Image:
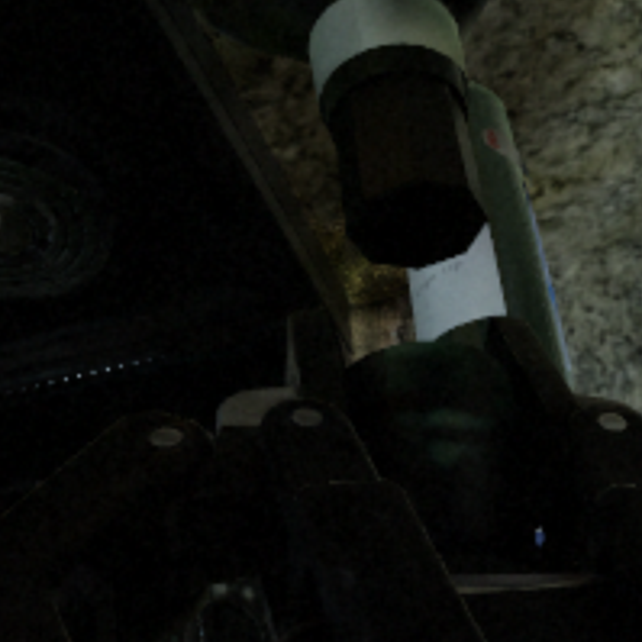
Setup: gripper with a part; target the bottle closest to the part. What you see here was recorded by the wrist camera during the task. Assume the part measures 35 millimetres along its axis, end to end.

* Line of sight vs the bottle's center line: 51.4°
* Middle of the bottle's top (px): (417, 226)
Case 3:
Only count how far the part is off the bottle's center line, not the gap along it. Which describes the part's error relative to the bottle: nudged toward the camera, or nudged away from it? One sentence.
It's nudged away from the camera.
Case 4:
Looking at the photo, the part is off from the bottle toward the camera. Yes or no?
No
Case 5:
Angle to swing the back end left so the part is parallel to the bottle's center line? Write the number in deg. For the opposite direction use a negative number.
-0.4
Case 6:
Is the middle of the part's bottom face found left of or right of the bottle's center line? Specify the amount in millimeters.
Left, 4 mm
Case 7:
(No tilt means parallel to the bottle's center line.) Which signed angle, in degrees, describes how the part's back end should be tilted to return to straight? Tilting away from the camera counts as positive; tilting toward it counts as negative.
+6.5°
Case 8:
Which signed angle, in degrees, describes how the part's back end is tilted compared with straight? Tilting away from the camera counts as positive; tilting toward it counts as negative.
-6.5°
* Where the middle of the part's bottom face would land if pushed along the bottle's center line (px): (400, 253)
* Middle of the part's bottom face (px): (419, 398)
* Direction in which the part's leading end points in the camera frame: [0.02, -0.76, 0.65]
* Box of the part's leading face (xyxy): [327, 340, 511, 448]
